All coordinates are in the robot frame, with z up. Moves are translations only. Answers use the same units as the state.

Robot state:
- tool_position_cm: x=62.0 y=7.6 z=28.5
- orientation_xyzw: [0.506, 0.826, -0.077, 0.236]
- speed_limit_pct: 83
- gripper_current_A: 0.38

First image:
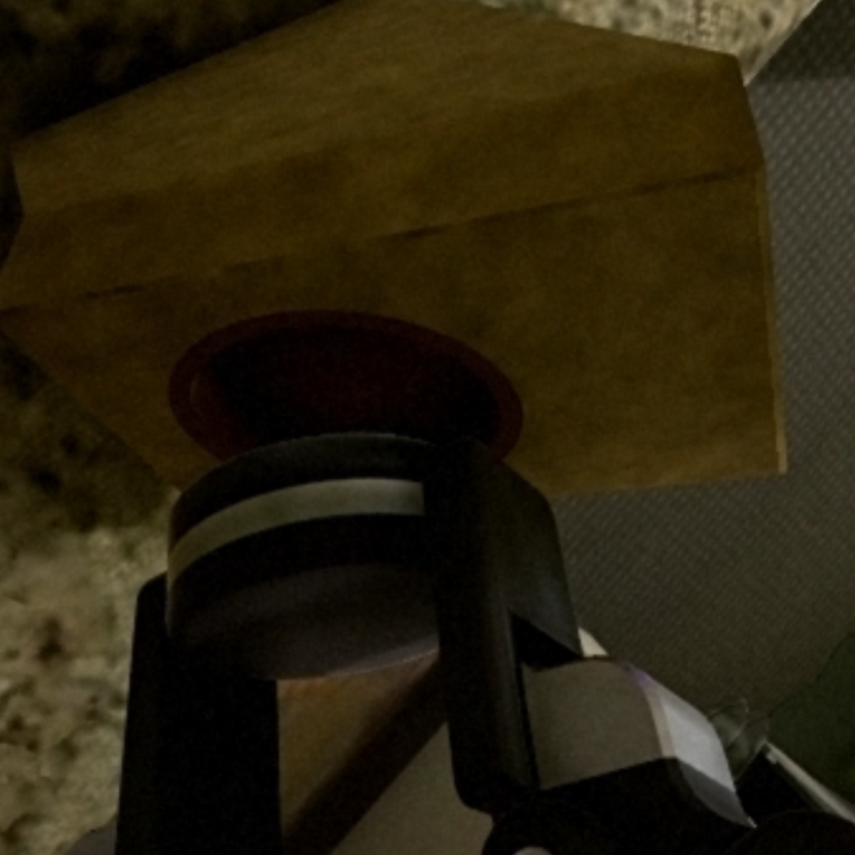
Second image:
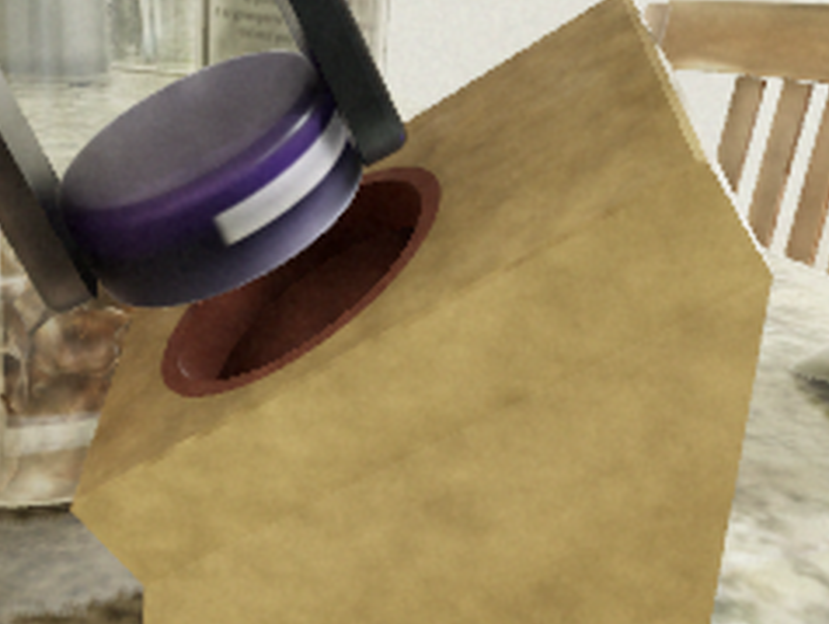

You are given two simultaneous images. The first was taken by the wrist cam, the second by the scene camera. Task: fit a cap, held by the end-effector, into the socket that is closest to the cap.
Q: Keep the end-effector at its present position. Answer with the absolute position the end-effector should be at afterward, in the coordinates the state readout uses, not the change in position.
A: x=62.0 y=7.6 z=28.5
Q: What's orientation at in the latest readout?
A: [0.506, 0.826, -0.077, 0.236]
